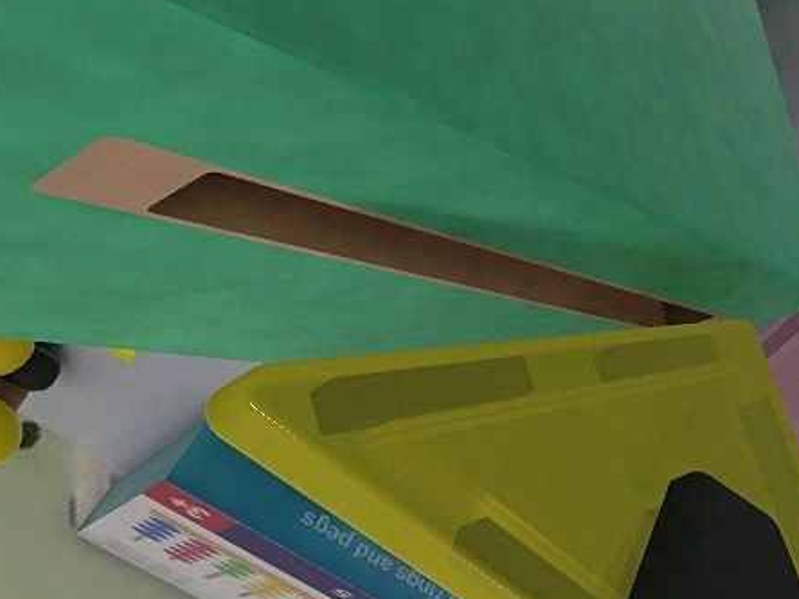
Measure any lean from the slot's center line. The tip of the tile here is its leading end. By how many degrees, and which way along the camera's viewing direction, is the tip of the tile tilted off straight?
4° toward the camera
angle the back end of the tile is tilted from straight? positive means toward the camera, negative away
-4°
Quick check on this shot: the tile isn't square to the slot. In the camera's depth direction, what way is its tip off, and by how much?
Toward the camera, 4°
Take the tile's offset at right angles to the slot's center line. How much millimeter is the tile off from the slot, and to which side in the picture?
2.8 mm to the right
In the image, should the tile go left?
Yes
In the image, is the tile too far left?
No
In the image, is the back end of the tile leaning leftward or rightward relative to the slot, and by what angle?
Rightward, 8°
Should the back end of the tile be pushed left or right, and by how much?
Left, 8°
